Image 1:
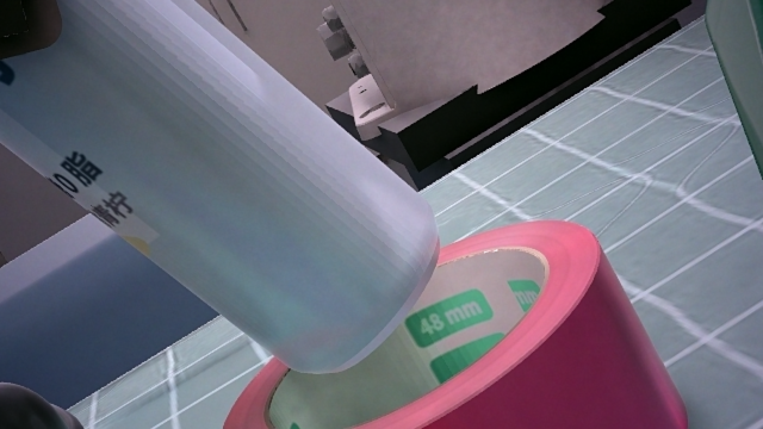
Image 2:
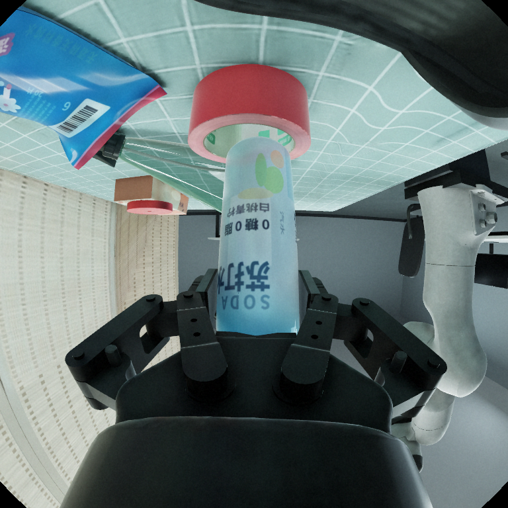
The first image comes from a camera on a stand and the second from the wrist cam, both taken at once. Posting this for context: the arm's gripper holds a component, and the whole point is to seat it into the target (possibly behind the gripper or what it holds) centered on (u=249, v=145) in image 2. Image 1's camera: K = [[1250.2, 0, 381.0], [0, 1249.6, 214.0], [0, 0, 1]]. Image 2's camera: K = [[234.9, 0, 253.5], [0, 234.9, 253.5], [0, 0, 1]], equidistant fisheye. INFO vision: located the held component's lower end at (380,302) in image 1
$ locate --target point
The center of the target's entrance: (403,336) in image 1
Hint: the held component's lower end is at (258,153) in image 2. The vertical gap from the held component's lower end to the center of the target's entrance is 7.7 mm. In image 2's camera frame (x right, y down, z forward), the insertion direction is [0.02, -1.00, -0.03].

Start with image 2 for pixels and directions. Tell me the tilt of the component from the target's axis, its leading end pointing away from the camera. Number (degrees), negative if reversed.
+19

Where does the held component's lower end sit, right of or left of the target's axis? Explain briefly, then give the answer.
Leading end at (258,153), target at (249,145)
Gap along the axis ≈ 7.7 mm
Pushed straight in, it lands at (258,145)
Its miss has a component of 9.4 px right
Scale that way ≈ 1.21 px/mm
Offset = 9.4 / 1.21 = 7.8 mm
Answer: Right

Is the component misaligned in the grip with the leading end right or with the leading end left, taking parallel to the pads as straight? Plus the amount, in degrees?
Left, 1 deg
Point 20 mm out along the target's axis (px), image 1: (362,266)
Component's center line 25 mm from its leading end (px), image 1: (302,238)
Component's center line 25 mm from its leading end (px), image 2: (258,178)
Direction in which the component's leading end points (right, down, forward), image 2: [0.01, -0.96, 0.29]
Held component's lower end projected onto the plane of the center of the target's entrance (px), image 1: (395,328)

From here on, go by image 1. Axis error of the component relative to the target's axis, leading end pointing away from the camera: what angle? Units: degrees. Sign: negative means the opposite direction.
+1

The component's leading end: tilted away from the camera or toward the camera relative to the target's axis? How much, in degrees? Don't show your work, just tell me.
Away, 1 deg

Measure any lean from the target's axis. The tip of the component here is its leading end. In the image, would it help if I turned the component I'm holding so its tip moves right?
No

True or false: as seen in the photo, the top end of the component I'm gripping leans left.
True
